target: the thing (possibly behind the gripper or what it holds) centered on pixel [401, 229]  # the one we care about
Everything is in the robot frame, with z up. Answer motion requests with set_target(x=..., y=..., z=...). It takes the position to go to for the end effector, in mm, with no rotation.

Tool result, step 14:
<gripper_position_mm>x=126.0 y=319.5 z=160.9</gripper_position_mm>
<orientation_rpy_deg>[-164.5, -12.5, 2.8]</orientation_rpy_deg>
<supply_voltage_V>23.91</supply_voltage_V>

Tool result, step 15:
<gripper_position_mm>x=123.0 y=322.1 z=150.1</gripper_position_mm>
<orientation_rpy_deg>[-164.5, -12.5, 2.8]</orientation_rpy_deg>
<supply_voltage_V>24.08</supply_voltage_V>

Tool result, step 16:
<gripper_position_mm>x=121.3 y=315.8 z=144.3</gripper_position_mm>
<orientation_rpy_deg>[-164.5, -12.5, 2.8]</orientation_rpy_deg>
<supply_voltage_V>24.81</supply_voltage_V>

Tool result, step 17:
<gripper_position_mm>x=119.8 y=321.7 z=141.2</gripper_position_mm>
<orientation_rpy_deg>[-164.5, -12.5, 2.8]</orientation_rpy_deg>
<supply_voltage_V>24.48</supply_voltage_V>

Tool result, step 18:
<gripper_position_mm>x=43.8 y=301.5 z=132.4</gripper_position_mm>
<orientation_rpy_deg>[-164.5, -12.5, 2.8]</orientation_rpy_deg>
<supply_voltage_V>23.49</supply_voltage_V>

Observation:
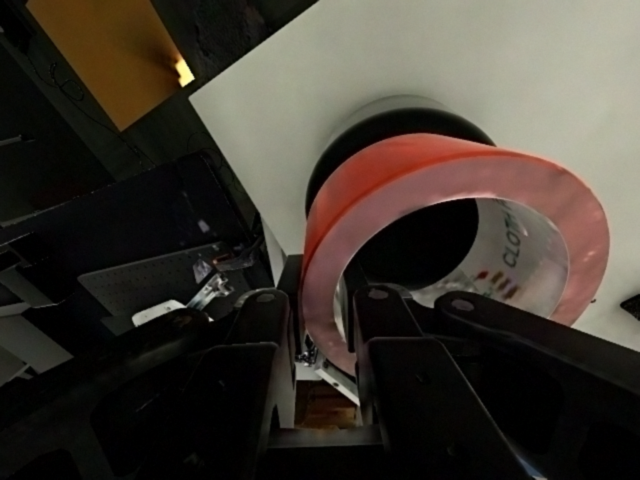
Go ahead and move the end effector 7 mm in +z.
set_target(x=43.8, y=301.5, z=139.4)
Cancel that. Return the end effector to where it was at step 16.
set_target(x=121.3, y=315.8, z=144.3)
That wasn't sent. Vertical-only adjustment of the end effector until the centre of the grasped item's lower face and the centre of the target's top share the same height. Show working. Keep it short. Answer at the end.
Now at x=43.8 y=301.5 z=132.4
Move by x=0.0 y=0.0 z=-12.5
x: 43.8 + 0.0 = 43.8
y: 301.5 + 0.0 = 301.5
z: 132.4 - 12.5 = 119.9
So: set_target(x=43.8, y=301.5, z=119.9)
